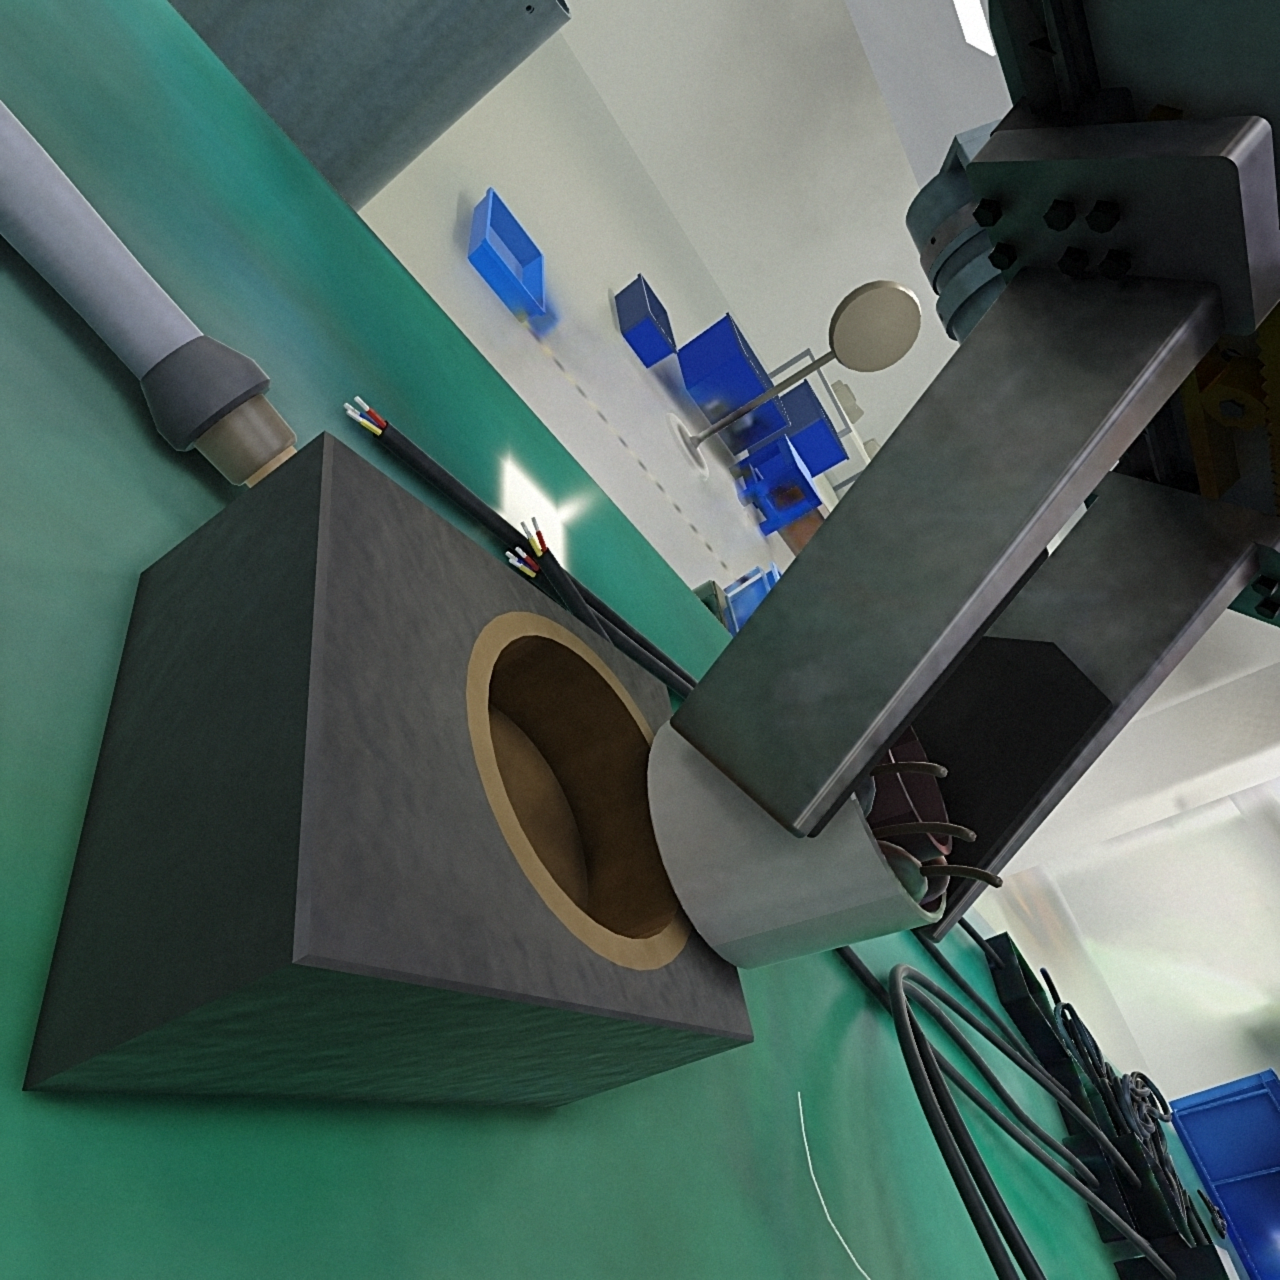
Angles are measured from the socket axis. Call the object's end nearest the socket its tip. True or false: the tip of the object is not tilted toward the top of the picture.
False

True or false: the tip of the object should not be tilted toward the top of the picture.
True

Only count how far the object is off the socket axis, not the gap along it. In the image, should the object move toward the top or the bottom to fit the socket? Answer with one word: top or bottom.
top

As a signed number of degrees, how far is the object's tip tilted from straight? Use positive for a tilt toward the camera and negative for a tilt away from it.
-4°

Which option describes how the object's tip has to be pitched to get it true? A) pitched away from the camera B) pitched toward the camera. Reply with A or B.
B

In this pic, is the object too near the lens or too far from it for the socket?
Too far
